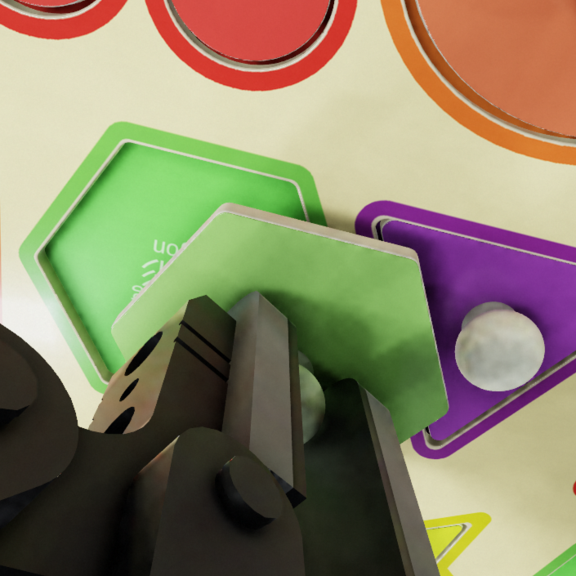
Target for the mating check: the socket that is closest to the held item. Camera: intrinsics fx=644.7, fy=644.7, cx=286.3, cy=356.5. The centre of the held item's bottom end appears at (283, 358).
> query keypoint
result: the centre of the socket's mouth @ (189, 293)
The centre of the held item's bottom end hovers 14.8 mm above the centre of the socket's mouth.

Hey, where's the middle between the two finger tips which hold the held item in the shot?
(268, 420)
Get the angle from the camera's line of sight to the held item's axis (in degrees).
35.8
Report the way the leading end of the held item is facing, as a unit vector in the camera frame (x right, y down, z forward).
[0.09, -0.57, 0.81]
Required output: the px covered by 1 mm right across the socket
6.1
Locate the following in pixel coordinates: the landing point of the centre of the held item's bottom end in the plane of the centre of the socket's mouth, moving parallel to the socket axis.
(291, 310)
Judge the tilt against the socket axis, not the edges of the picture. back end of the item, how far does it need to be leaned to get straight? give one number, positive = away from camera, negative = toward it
-2.7°
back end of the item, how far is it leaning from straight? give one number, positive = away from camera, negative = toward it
+2.7°
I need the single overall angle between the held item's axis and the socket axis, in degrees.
2.7
